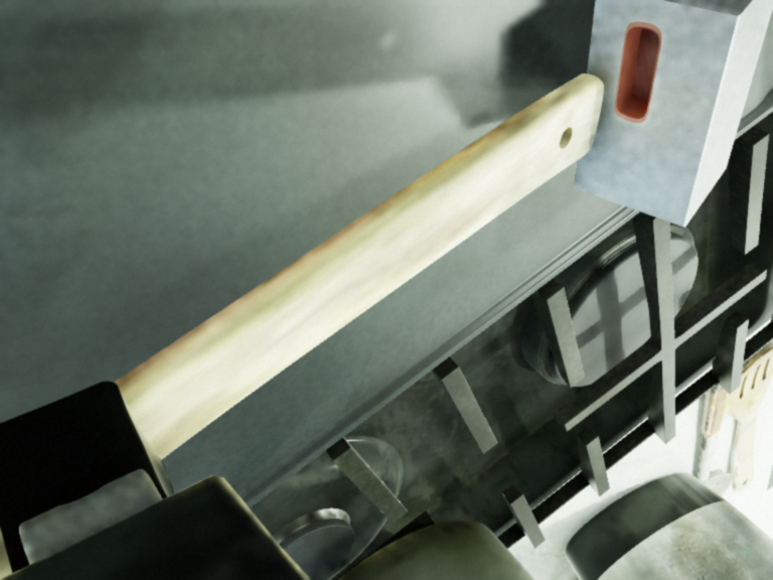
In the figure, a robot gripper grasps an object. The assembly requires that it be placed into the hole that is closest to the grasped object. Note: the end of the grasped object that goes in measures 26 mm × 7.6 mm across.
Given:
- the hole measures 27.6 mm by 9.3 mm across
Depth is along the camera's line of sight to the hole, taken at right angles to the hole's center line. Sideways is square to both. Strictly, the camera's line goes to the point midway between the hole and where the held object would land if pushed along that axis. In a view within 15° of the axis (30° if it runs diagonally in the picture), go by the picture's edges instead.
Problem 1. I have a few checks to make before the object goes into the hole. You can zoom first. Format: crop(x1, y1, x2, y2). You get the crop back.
crop(360, 0, 760, 400)
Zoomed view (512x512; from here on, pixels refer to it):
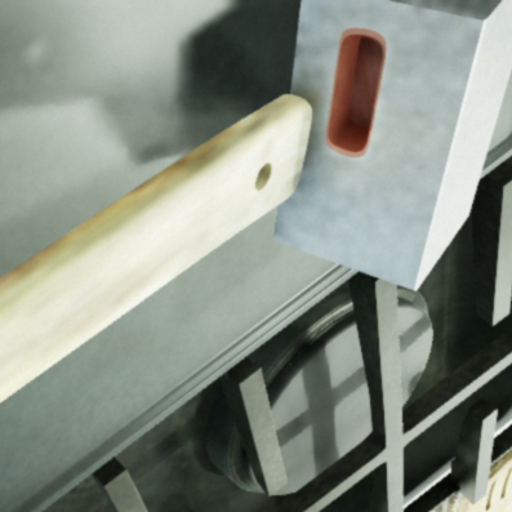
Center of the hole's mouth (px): (354, 95)
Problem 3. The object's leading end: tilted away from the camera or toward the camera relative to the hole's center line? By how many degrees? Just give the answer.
5° away
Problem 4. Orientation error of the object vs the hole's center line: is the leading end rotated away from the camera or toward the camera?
Away
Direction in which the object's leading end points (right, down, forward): [0.64, -0.49, 0.58]
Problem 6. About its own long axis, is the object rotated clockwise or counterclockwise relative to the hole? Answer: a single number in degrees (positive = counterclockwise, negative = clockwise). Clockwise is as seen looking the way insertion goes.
-1
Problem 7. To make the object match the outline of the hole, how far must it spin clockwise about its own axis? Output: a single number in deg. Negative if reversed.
-1
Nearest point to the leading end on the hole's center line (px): (350, 99)
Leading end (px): (295, 141)
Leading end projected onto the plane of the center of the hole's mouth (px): (299, 136)
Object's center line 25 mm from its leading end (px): (239, 181)
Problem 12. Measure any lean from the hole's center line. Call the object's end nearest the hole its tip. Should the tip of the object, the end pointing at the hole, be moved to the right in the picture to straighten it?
No
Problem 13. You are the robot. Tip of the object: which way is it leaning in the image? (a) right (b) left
a
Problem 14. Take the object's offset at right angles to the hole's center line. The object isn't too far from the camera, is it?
Yes, it is.
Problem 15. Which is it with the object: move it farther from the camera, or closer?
Move it closer to the camera, 17.7 mm.
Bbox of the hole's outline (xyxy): [328, 34, 382, 151]
